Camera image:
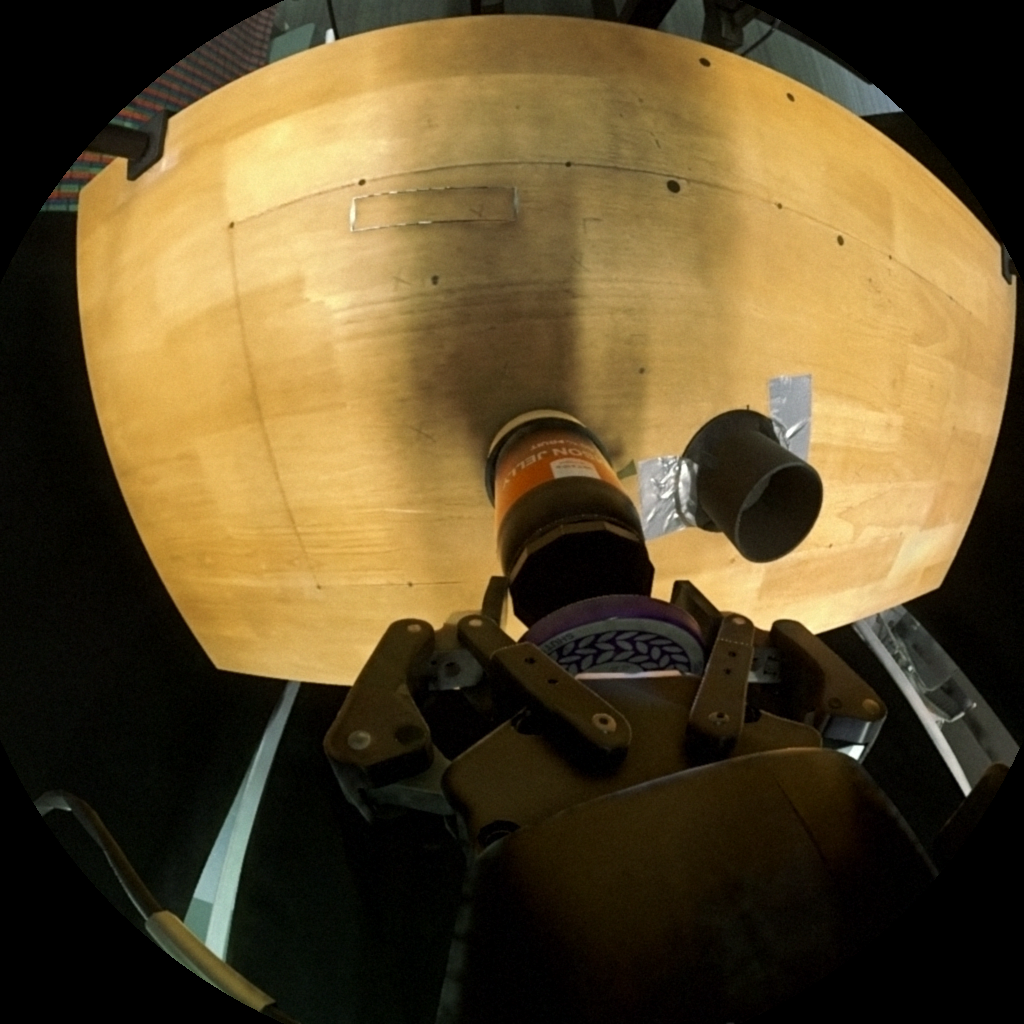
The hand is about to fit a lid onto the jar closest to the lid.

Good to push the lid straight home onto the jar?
No. Swing the lid's tail end 4 deg to the right and 2 deg away from the viewer, pivoting on its leading end. Move the lid 2.4 mm toward the viewer. Then guide it straight on.
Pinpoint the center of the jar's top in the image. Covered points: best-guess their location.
x=585, y=593
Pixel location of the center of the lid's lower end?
x=607, y=669
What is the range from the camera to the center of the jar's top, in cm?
15.8 cm
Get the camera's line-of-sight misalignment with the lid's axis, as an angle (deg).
52
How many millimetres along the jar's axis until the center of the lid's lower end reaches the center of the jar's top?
37.5 mm
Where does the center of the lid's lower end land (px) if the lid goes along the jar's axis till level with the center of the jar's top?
x=587, y=597
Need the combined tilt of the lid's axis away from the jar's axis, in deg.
5
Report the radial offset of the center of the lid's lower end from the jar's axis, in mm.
2.5
